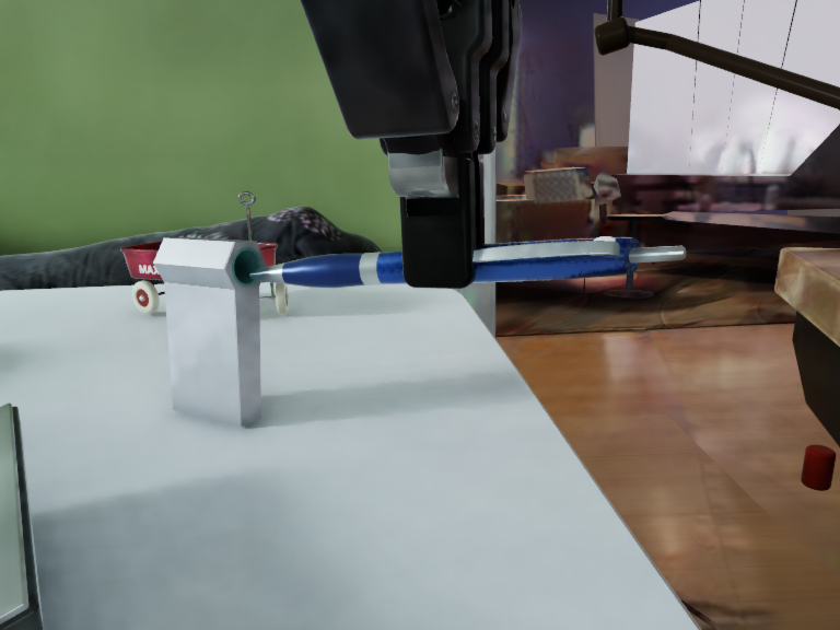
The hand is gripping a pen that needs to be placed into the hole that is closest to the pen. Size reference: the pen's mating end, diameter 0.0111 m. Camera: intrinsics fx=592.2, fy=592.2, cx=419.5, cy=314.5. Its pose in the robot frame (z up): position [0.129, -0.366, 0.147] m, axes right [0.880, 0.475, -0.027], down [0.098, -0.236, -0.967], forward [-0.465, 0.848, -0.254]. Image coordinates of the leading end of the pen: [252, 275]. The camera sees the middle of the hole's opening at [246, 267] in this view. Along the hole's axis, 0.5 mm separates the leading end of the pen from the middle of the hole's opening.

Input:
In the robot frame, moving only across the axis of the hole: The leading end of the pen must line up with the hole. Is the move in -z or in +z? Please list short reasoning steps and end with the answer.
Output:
Move down in the image ≈ -2.7 mm, along [0.00, -0.23, -0.97]
Move away from the camera ≈ -2.3 mm, along [0.00, 0.97, -0.23]
z: -2.7 × -0.97 + -2.3 × -0.23 = 3.1 mm
Answer: +z
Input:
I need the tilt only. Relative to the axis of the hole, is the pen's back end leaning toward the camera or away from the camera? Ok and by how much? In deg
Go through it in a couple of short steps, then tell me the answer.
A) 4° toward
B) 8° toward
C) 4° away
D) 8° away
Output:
If it were straight, the pen would be seen about 46° from end-on
It's seen about 54° from end-on
Its back end leans 54 - 46 = 8° away from the camera, so its leading end points toward the camera
Answer: D
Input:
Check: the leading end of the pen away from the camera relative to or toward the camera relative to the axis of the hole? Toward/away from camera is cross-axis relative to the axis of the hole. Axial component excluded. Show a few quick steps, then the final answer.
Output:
Leading end at [252, 275], hole at [246, 267]
Gap along the axis ≈ 0.5 mm
Pushed straight in, it lands at [251, 275]
Its miss has a component of 4.7 px away from the camera
Scale that way ≈ 2.05 px/mm
Offset = 4.7 / 2.05 = 2.3 mm
Answer: Away
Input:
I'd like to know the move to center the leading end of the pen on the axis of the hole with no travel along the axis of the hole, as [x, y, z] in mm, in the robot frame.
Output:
[0.0, -1.6, 3.2]
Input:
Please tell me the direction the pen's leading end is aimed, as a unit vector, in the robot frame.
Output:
[-0.99, -0.15, -0.08]
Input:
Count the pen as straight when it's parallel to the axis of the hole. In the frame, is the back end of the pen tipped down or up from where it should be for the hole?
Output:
up
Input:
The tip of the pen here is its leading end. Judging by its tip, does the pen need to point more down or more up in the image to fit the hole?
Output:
up
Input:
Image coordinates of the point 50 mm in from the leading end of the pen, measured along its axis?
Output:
[380, 268]
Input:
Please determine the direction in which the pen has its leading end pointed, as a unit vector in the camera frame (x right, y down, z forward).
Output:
[-0.94, 0.02, 0.35]
